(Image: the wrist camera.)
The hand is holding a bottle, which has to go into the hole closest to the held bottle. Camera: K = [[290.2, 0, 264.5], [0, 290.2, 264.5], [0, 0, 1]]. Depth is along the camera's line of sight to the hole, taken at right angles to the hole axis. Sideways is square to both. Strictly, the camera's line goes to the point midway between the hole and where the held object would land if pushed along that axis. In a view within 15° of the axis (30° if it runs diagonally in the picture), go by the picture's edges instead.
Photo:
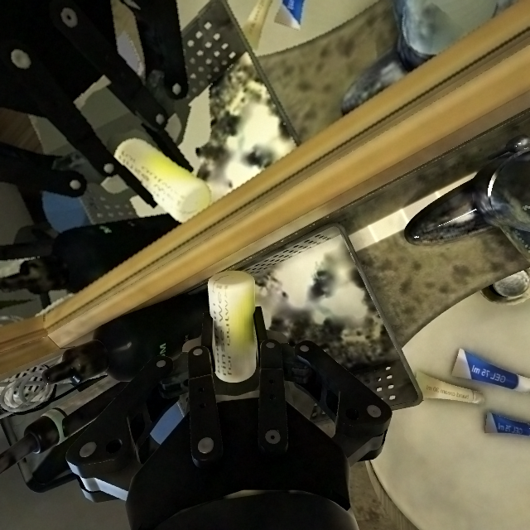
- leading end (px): (235, 370)
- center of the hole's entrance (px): (244, 382)
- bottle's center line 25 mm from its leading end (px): (233, 343)
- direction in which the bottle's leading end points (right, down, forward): [0.02, 0.93, 0.36]
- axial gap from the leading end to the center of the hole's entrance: 15 mm
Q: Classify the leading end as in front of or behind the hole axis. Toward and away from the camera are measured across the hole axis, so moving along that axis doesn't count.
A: in front
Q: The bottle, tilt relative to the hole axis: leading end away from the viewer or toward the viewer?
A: away
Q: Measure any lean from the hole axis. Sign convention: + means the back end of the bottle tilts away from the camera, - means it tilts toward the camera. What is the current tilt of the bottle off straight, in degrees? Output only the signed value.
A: -13
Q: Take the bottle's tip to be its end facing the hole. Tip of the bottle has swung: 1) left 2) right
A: 1
